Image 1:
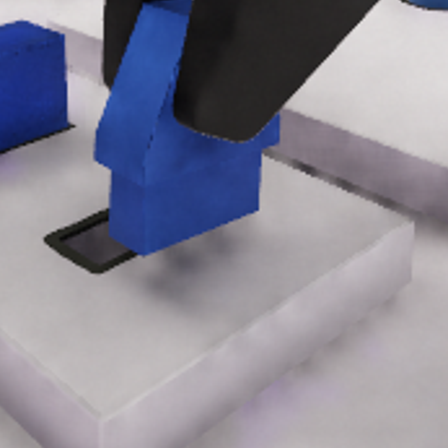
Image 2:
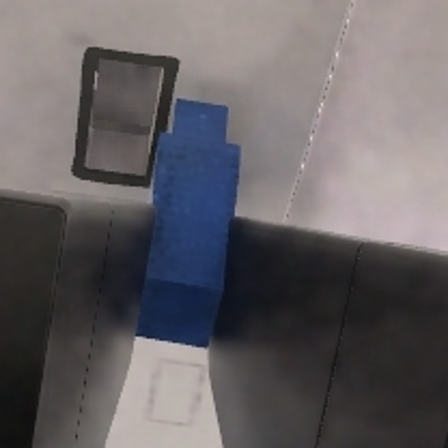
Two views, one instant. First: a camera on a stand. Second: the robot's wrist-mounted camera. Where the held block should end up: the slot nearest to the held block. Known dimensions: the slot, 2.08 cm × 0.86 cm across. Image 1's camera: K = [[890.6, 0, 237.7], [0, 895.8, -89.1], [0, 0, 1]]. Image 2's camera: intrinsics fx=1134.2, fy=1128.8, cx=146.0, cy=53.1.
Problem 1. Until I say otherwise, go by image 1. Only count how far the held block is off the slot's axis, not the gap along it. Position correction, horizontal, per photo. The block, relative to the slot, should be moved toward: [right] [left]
Left
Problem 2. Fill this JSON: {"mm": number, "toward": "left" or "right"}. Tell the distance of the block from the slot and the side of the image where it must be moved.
{"mm": 5.2, "toward": "left"}
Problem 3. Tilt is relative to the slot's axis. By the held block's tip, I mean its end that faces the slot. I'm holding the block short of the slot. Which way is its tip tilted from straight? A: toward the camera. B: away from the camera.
A
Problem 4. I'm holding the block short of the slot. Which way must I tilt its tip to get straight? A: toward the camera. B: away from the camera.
B
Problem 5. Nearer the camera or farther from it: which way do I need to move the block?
Farther from it.
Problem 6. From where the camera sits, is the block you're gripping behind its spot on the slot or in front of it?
In front
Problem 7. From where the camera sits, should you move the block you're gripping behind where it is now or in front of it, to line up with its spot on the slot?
Behind
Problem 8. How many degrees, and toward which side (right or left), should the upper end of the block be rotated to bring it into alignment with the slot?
3° to the left
